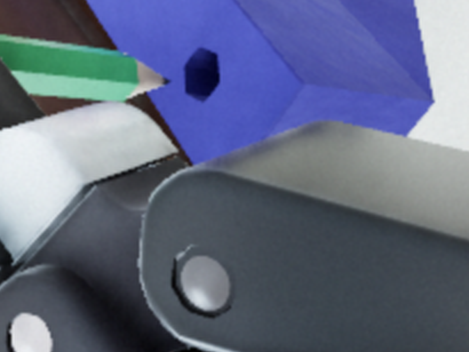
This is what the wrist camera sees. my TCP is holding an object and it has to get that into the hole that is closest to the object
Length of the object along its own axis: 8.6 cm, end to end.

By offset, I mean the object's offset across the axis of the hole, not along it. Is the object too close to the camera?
No.

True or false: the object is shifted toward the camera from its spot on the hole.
False

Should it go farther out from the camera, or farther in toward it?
Farther in toward the camera, 5.7 mm.

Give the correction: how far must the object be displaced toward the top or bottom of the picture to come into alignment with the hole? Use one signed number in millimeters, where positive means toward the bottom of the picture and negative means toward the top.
-1.8 mm

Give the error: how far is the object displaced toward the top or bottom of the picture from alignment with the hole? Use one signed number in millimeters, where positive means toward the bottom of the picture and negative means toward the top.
+1.8 mm

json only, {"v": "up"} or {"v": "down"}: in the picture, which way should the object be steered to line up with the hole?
{"v": "up"}

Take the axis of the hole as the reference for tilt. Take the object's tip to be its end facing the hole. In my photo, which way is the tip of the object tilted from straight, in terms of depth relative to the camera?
Away from the camera
